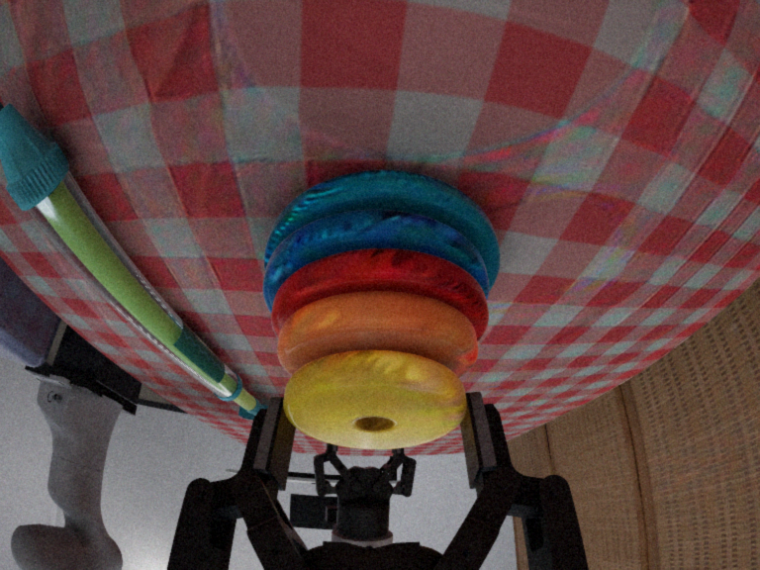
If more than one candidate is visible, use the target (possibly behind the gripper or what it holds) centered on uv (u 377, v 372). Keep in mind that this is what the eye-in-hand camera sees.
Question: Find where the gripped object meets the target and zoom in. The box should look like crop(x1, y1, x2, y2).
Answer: crop(230, 160, 600, 530)
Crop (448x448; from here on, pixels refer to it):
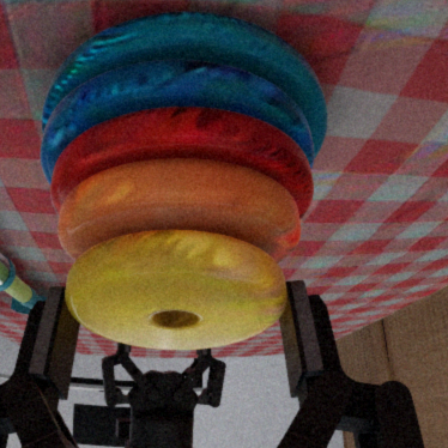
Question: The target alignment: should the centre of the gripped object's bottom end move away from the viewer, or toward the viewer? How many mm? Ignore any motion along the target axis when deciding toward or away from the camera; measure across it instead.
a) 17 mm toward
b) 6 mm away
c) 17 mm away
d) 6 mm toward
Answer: d
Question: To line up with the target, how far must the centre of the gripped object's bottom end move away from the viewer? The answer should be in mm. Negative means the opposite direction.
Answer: -6
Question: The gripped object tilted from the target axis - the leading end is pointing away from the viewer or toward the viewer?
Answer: away
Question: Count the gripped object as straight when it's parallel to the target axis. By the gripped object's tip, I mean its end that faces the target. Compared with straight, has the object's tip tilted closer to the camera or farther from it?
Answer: Farther from the camera.
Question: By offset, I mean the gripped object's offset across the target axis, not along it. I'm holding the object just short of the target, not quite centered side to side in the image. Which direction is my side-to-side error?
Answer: Leftward.
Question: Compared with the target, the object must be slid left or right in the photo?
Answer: Right
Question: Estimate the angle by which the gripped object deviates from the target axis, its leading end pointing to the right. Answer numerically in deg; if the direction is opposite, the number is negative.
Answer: 0.5
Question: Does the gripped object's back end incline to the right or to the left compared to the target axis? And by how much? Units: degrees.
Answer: left, 0.5°
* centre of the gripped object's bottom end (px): (176, 284)
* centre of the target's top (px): (179, 256)
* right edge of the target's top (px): (294, 253)
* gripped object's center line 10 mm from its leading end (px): (175, 309)
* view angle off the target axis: 69.6°
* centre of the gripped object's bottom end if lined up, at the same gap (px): (179, 279)
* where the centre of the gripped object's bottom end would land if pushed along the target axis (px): (176, 261)
